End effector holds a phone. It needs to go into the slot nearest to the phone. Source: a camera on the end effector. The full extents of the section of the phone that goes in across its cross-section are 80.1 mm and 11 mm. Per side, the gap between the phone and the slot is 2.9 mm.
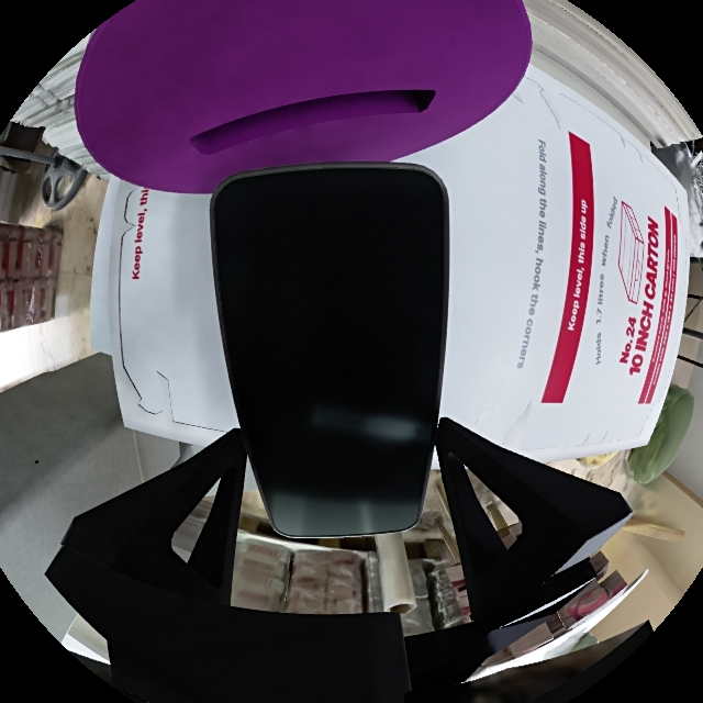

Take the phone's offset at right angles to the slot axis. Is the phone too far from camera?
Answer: Yes

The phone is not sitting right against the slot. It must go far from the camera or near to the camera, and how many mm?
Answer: Near to the camera, by 2 mm.

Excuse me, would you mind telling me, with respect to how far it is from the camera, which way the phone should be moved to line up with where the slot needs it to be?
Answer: Nearer the camera

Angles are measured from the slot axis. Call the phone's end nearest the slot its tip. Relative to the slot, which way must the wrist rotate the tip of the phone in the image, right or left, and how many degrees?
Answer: Left, 11 degrees

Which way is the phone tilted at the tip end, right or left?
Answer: Right

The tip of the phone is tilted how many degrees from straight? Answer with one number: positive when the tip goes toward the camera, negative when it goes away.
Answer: +4°
